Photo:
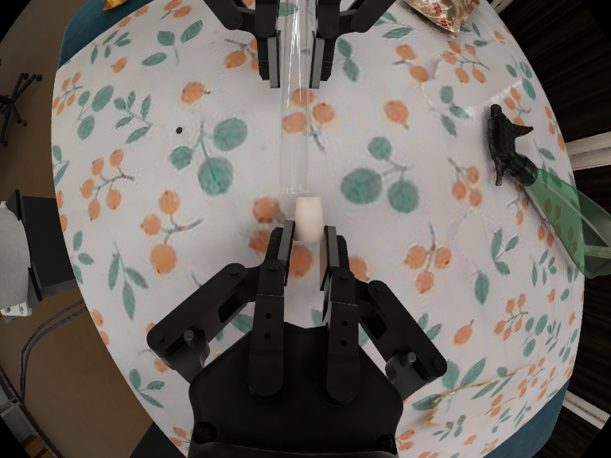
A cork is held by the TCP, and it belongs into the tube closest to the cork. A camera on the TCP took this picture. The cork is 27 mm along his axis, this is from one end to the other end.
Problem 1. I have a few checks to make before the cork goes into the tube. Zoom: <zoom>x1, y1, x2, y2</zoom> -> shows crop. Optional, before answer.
<zoom>250, 160, 370, 280</zoom>
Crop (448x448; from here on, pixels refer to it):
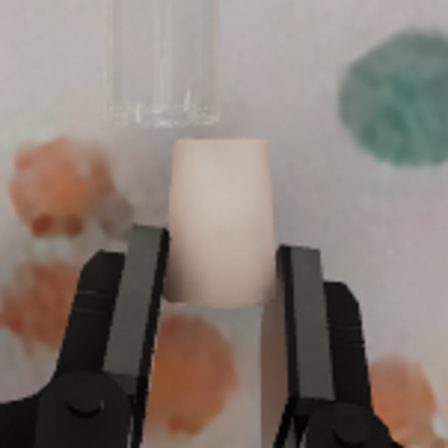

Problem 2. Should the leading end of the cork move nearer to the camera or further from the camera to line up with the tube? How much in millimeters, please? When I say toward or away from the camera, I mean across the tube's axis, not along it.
Hard to tell from this view: probably between 5.0 mm nearer and 12.0 mm further. I'd look again from closer, or from another side.

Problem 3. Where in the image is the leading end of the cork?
[221, 140]

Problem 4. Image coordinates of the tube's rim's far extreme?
[163, 125]

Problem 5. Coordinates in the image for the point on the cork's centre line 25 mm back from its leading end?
[220, 288]

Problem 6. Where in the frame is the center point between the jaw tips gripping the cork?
[217, 302]

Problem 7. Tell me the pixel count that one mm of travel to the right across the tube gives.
6.0

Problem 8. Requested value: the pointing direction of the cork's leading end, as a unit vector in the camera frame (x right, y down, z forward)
[0.01, -1.00, -0.07]

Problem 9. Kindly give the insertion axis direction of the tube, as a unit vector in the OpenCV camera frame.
[0.00, -1.00, -0.03]

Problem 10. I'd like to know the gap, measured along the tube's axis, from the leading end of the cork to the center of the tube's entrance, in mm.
3.3 mm

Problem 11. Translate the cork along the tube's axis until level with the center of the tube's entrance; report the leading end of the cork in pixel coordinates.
[221, 120]
